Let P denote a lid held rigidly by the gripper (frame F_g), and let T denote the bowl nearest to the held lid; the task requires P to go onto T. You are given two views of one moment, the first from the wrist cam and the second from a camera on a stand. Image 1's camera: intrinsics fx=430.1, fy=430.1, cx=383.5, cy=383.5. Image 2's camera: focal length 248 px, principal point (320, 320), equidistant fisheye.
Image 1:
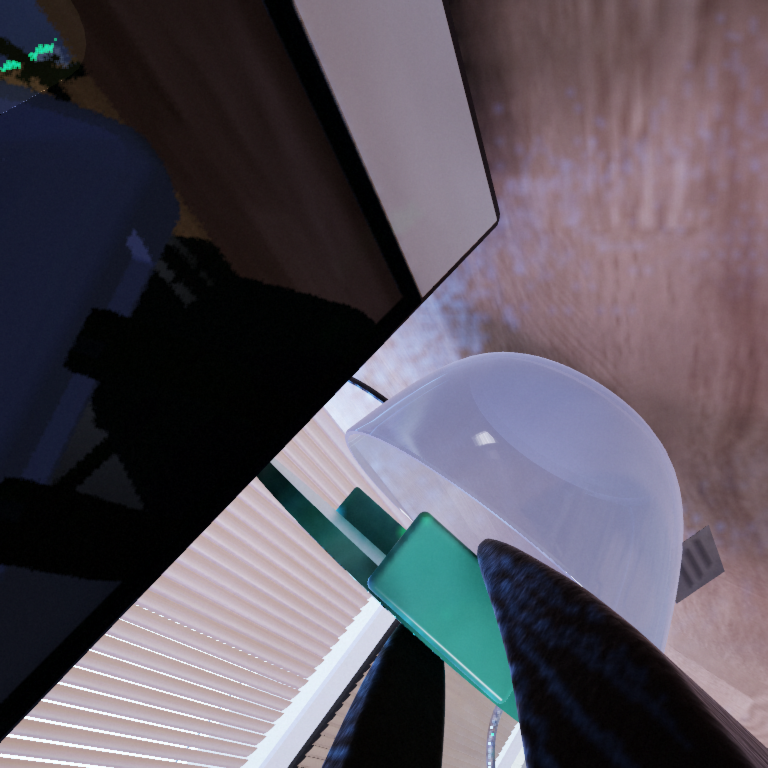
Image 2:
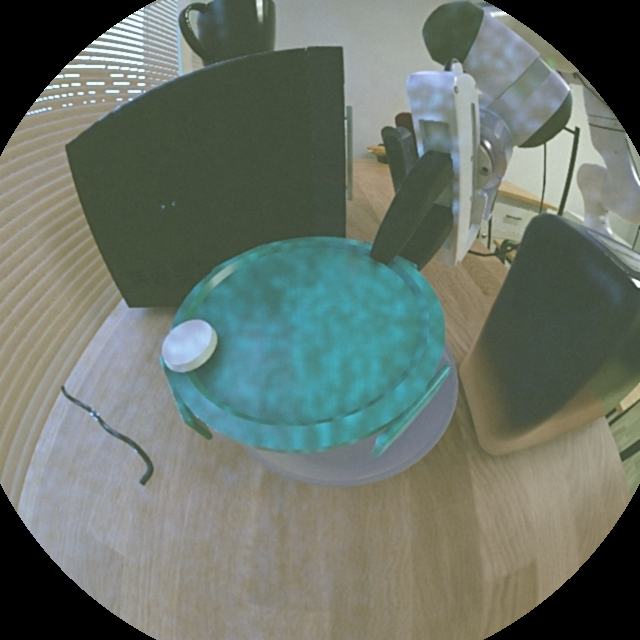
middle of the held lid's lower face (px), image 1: (416, 527)
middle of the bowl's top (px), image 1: (470, 547)
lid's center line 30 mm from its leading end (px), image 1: (369, 588)
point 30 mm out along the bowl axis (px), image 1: (425, 610)
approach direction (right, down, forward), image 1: [0.65, -0.70, 0.31]
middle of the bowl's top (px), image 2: (338, 357)
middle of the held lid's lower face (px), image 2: (304, 333)
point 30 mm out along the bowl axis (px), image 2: (338, 318)
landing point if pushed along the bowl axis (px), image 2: (305, 343)
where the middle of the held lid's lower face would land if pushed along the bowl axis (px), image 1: (428, 512)
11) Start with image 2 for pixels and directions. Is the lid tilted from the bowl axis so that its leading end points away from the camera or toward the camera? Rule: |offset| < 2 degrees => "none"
away
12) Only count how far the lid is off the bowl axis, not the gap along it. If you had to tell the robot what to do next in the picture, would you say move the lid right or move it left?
I'd say move it right.
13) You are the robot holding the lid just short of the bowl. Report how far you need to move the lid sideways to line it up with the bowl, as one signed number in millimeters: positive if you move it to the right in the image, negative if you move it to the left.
+18 mm
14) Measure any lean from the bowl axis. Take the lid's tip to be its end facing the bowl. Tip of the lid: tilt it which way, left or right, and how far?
2° to the left
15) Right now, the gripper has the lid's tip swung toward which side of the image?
Right
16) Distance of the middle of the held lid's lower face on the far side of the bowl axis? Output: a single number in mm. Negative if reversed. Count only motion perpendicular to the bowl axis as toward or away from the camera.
12
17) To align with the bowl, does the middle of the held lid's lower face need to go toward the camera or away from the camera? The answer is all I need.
toward
